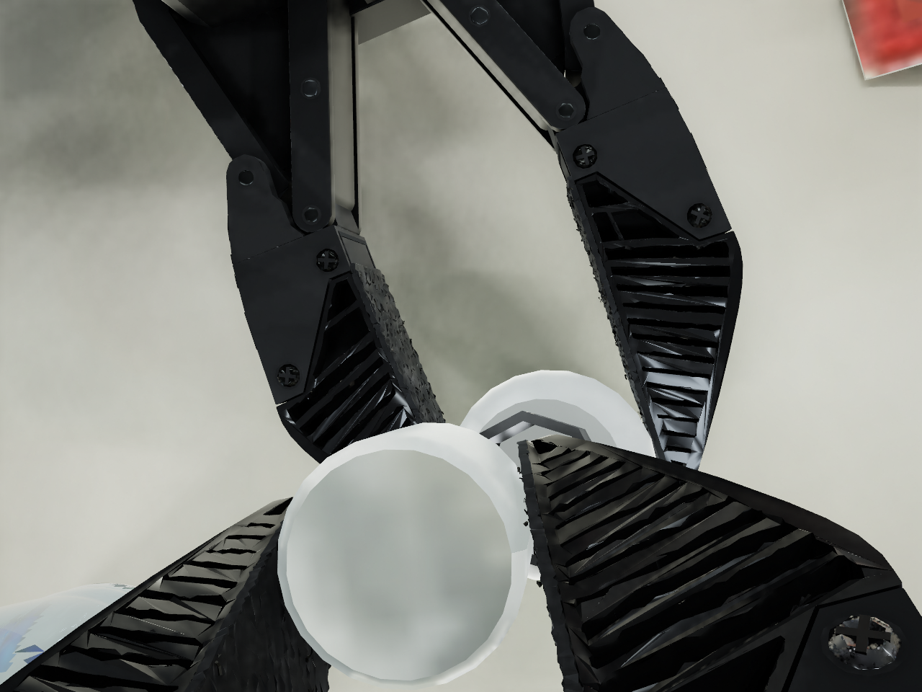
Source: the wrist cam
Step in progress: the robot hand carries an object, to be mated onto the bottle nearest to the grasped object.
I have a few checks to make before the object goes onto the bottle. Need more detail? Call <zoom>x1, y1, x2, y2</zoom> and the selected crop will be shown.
<zoom>200, 172, 720, 692</zoom>
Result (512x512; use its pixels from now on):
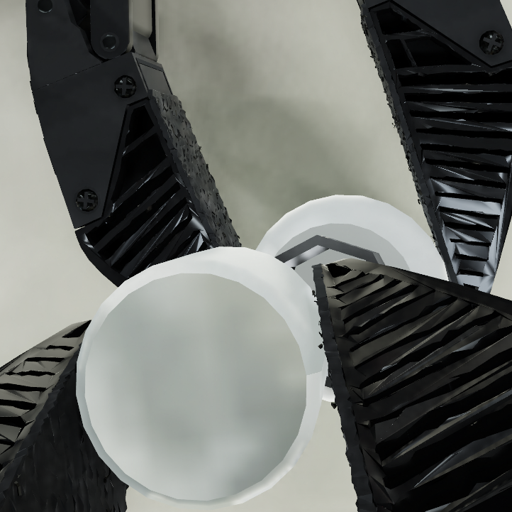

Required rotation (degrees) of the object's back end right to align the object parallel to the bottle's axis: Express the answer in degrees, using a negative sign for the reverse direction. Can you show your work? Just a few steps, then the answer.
Leading end at [230, 345]
20 mm back along its center line: [204, 374]
If it were straight, that would be at [194, 362]
The difference has a component of 10.0 px right
At about 8.55 px/mm, that's 10.0 / 8.55 = 1.2 mm
Its back end leans asin(1.2 / 20) = 3° that way, so its leading end points left
Answer: -3

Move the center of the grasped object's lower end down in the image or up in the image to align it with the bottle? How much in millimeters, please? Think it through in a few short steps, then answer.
Leading end at [230, 345], bottle at [323, 310]
Gap along the axis ≈ 8.9 mm
Pushed straight on, it lands at [243, 340]
Its miss has a component of 30.8 px down in the image
Scale that way ≈ 6.98 px/mm
Offset = 30.8 / 6.98 = 4.4 mm
Answer: up, 4.4 mm

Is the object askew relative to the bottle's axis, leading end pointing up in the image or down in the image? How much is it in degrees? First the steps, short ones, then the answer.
Leading end at [230, 345]
20 mm back along its center line: [204, 374]
If it were straight, that would be at [194, 362]
The difference has a component of 11.6 px down in the image
At about 8.95 px/mm, that's 11.6 / 8.95 = 1.3 mm
Its back end leans asin(1.3 / 20) = 4° that way, so its leading end points up in the image
Answer: up, 4°
